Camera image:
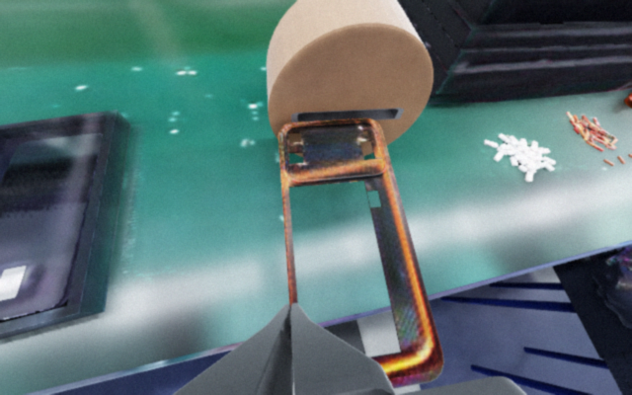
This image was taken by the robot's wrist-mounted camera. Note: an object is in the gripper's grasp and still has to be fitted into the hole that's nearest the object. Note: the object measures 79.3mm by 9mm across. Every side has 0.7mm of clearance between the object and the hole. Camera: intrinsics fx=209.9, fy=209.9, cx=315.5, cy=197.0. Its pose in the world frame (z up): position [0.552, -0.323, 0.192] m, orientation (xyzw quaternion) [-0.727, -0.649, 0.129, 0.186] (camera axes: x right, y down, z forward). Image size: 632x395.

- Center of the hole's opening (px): [348, 116]
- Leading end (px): [328, 123]
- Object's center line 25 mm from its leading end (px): [333, 150]
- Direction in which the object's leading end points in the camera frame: [-0.12, -0.93, 0.34]
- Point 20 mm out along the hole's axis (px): [353, 135]
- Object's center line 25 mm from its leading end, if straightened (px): [333, 148]
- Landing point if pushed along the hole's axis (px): [327, 118]
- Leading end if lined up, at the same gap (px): [349, 120]
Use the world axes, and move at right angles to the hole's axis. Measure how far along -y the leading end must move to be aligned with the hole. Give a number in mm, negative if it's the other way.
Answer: -16.4
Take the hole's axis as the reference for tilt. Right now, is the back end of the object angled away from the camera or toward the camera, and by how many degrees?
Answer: Away from the camera, 5.3 degrees
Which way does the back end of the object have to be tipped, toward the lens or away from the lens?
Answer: Toward the lens
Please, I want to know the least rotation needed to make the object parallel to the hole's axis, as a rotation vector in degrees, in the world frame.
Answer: [0, -6, 0]
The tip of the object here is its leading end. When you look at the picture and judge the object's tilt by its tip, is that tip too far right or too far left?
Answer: The tip is too far right.
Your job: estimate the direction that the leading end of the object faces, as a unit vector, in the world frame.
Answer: [-1.00, 0.00, 0.10]
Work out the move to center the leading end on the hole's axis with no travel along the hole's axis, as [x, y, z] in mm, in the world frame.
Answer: [0.0, 16.4, 1.9]
